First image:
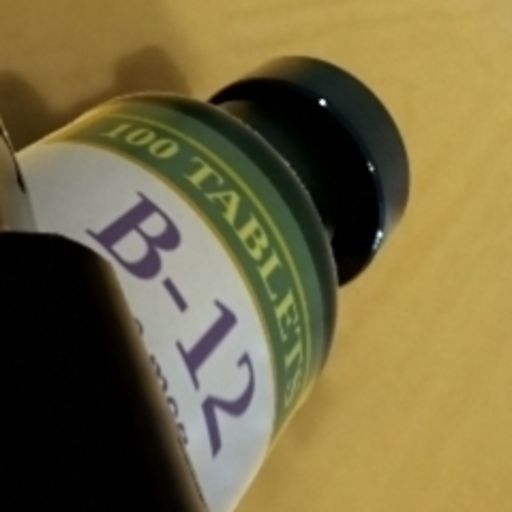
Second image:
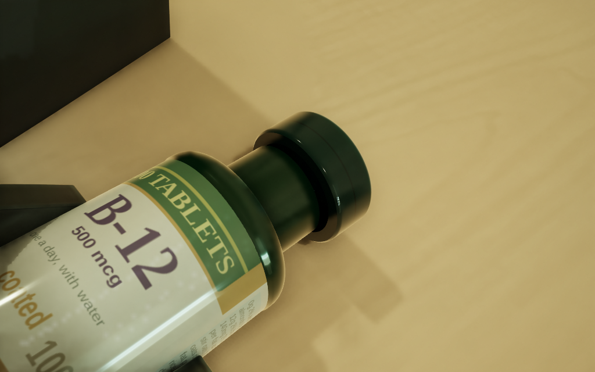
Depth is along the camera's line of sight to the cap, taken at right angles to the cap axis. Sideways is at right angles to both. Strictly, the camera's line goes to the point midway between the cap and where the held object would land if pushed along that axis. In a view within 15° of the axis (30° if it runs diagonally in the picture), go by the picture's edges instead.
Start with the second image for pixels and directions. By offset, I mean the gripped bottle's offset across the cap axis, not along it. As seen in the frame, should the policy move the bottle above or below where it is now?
Below

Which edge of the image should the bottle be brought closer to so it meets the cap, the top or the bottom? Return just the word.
bottom

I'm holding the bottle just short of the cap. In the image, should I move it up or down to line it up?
down

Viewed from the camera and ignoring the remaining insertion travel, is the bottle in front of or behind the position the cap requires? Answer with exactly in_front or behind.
behind

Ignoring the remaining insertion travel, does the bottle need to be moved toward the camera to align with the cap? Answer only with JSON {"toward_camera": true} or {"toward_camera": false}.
{"toward_camera": true}

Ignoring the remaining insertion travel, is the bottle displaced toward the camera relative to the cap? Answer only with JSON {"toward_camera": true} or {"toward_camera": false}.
{"toward_camera": false}
